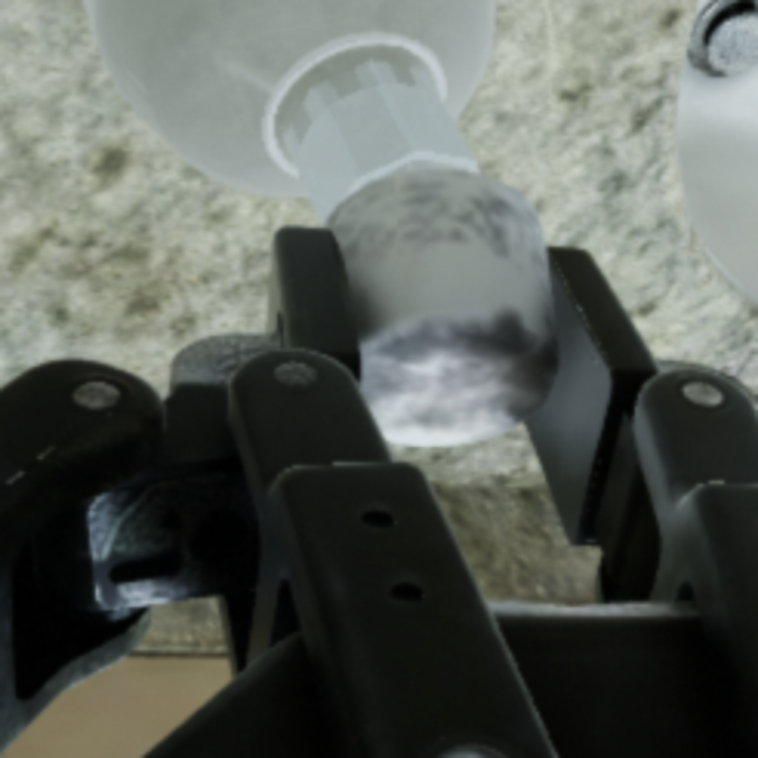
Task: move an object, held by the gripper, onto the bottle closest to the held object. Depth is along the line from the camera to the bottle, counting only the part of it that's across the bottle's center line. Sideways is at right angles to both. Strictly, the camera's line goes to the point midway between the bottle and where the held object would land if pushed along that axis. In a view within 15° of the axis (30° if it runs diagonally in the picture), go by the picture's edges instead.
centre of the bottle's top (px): (408, 216)
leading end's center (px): (431, 244)
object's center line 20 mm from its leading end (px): (441, 378)
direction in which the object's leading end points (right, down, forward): [0.07, -0.80, 0.60]
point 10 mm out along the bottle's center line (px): (435, 270)
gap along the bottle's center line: 8.1 mm
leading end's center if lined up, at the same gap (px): (429, 259)
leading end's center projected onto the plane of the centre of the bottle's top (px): (409, 201)
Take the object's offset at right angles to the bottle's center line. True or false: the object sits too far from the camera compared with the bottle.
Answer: False
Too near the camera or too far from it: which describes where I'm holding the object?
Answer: Too near the camera.
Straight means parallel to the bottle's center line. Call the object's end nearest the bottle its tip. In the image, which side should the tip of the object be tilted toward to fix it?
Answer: Left
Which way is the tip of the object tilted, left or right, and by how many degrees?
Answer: Right, 17 degrees
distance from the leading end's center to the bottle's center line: 2.8 mm
